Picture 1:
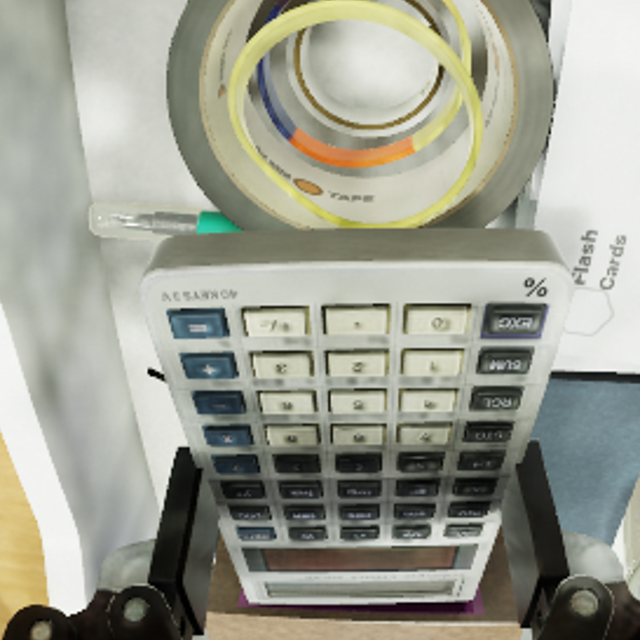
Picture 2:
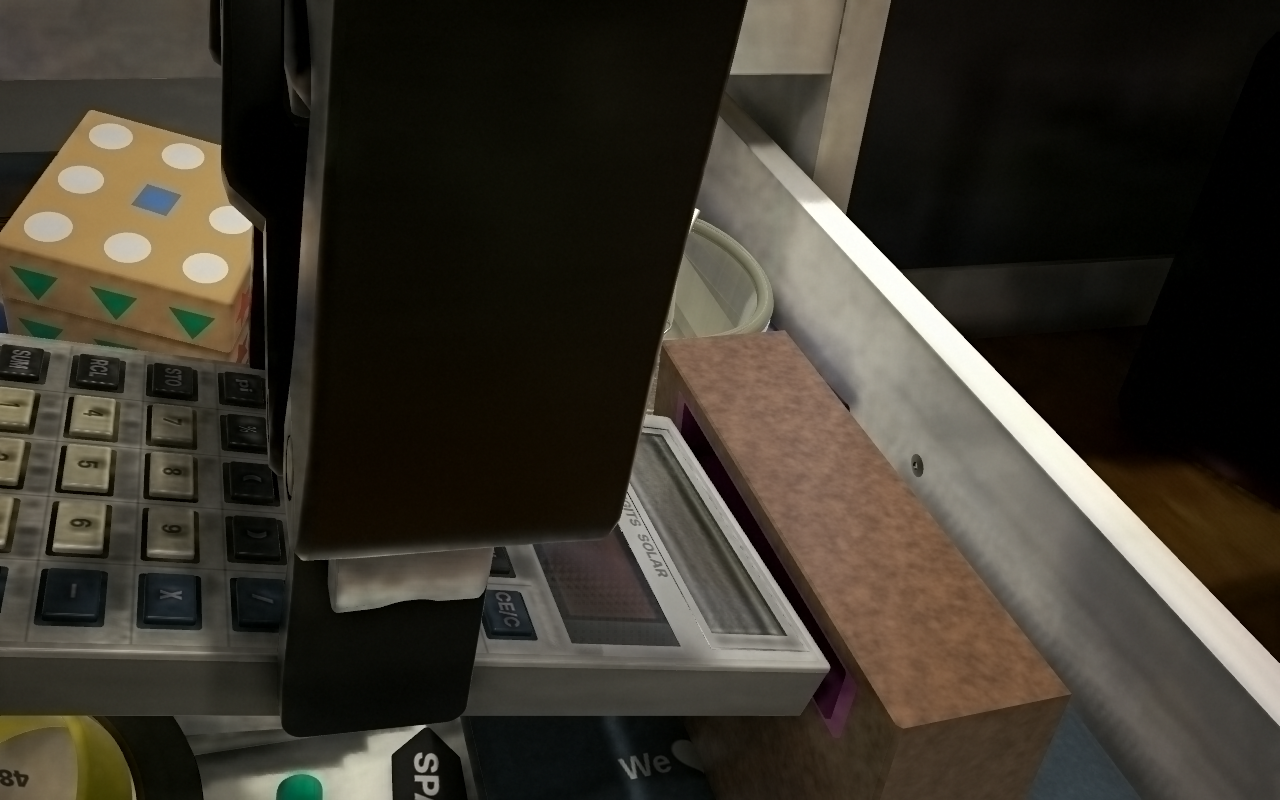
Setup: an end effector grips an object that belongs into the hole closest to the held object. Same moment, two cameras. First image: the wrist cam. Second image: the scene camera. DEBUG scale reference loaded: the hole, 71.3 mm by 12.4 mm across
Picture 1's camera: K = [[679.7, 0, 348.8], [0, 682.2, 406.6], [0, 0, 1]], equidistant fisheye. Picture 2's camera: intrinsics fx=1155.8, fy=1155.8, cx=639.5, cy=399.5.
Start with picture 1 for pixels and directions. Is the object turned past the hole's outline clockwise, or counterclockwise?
counterclockwise
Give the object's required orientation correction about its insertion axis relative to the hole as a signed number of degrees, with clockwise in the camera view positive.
3°
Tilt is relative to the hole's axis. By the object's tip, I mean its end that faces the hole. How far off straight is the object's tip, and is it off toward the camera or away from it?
15°, away from the camera
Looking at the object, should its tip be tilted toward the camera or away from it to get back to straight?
toward
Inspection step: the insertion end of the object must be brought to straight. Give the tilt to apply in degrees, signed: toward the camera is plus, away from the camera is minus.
15°
